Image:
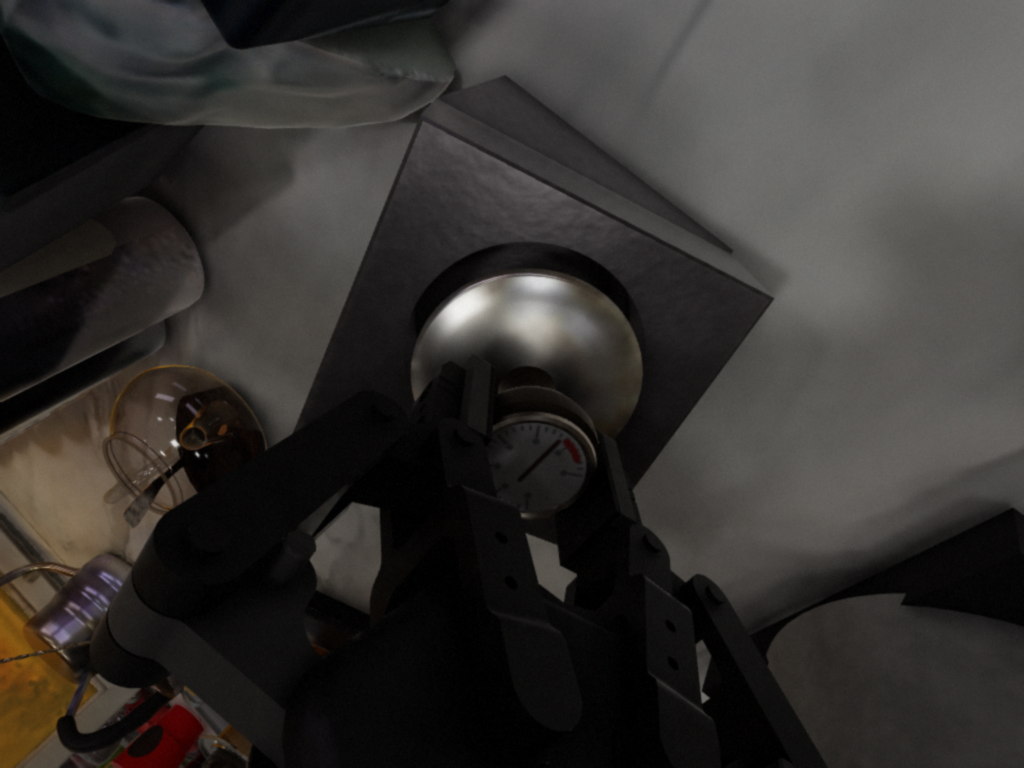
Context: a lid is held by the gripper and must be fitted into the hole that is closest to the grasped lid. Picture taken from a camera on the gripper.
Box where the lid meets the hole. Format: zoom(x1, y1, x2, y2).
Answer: zoom(330, 60, 810, 540)
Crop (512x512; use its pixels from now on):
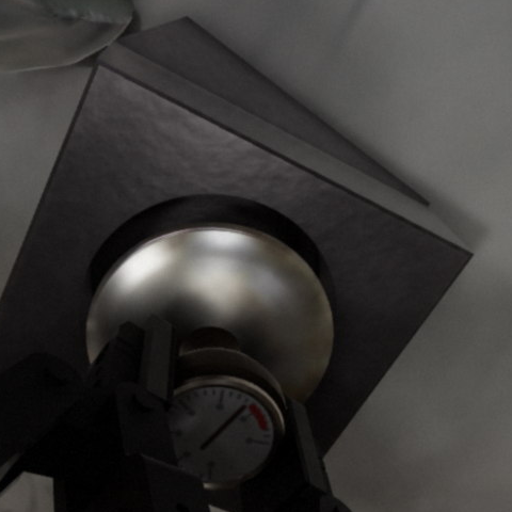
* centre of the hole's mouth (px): [207, 319]
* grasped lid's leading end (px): [209, 339]
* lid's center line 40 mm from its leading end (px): [213, 417]
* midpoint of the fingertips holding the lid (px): [208, 396]
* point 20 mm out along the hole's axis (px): [209, 353]
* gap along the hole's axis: 2.8 mm
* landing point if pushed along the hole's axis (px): [209, 334]
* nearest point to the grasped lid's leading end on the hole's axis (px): [207, 324]
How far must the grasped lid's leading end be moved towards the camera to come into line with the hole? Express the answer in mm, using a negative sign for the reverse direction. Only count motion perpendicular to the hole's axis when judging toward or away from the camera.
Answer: 5.0
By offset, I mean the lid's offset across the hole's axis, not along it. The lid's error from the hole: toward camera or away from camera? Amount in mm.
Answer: Away from camera, 5.0 mm.
